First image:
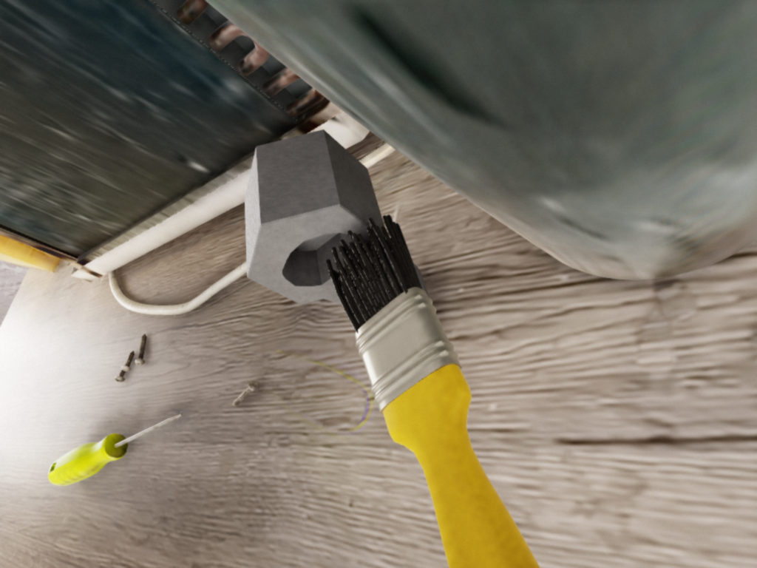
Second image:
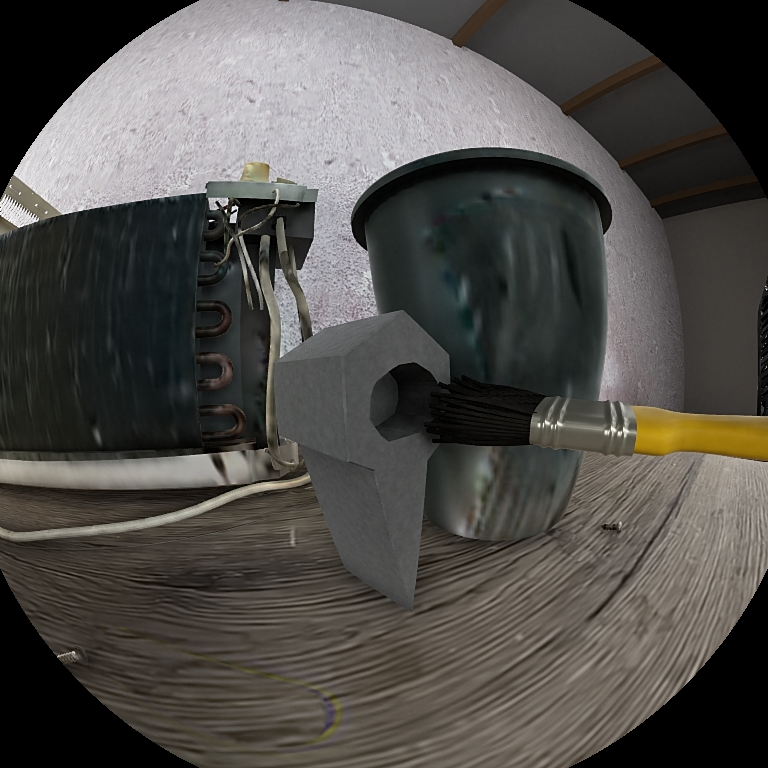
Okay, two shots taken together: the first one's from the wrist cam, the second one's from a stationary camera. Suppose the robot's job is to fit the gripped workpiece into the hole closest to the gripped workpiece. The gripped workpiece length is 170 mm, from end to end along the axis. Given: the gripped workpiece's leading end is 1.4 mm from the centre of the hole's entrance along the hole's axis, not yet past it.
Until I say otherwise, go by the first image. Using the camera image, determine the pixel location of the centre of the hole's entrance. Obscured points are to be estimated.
[318, 260]
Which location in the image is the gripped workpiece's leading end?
[361, 244]
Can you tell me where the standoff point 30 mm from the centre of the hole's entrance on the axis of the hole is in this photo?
[329, 331]
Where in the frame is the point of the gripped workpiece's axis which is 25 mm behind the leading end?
[383, 299]
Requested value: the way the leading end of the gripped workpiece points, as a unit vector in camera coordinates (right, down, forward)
[-0.30, -0.73, 0.61]
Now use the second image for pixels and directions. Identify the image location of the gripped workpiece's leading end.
[444, 407]
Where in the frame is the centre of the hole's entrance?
[408, 399]
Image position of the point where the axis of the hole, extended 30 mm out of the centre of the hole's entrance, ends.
[508, 405]
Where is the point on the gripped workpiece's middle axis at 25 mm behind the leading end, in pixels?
[519, 415]
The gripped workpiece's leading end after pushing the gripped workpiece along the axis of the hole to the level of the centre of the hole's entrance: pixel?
[441, 406]
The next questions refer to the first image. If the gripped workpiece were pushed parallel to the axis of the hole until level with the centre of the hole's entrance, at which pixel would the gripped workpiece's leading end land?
[360, 241]
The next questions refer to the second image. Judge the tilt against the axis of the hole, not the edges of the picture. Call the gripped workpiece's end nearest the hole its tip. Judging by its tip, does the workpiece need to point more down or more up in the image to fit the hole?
down
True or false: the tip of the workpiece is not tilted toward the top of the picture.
False
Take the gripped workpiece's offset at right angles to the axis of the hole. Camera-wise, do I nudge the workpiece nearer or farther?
nearer
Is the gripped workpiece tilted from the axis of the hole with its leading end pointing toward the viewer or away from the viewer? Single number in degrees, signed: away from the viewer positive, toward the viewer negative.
-6
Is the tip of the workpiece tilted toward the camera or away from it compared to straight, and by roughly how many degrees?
Toward the camera, 6°
